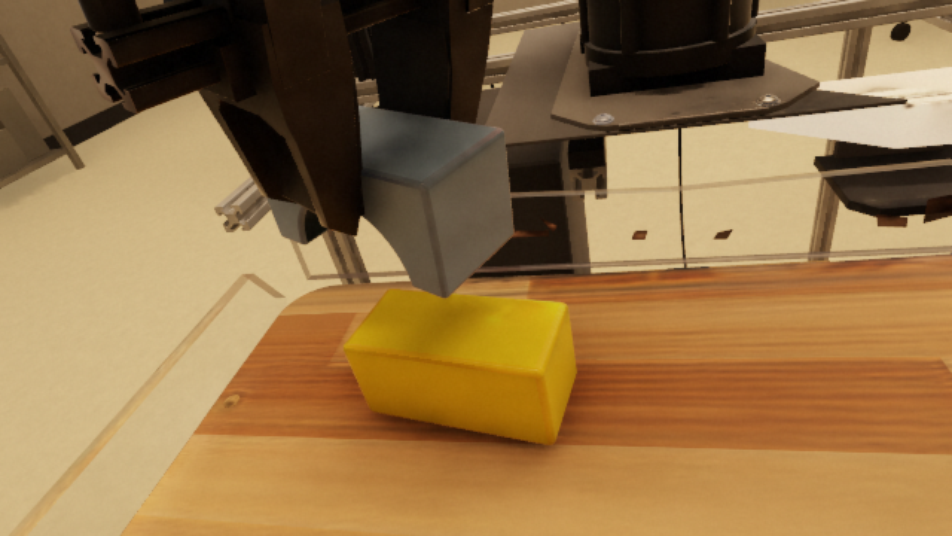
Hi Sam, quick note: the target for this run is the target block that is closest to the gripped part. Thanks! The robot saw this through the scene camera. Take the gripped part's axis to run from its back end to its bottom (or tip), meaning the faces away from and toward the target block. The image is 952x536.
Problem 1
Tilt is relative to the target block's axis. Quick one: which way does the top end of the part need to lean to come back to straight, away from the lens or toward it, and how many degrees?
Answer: Away from the lens, 4.0°
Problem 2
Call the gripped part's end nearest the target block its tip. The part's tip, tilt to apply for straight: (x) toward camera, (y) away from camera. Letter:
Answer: x
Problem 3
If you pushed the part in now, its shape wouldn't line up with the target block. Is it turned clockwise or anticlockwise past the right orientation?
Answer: It's turned clockwise past it.
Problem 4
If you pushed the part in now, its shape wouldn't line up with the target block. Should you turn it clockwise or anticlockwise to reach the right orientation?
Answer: Turn it anticlockwise.
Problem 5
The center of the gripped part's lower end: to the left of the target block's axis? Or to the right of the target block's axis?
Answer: left
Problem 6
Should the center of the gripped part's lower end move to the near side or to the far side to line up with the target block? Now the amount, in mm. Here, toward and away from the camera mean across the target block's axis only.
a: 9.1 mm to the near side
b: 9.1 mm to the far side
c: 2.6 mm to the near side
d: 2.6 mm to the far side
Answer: a
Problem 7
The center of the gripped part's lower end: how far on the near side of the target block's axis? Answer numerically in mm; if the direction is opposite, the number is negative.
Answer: -9.1
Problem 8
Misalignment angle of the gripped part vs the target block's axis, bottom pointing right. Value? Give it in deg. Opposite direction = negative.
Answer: -3.4
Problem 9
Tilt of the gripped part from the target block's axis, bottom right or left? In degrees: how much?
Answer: left, 3.4 degrees
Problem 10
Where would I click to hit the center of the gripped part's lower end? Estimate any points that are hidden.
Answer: (392, 237)
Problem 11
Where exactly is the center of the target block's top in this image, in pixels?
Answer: (452, 323)
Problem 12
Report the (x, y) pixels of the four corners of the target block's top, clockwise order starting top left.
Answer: (387, 285), (569, 299), (541, 374), (338, 346)
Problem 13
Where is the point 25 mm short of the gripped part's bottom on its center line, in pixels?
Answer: (370, 151)
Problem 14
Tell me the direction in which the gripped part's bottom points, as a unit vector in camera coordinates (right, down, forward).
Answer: [0.12, 0.80, 0.59]
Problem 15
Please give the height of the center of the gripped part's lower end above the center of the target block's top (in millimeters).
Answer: 27.0 mm
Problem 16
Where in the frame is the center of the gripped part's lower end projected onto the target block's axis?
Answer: (429, 243)
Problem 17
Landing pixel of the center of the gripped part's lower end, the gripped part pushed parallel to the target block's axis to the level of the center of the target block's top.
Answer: (418, 314)
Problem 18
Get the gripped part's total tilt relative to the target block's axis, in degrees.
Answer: 5.3 degrees
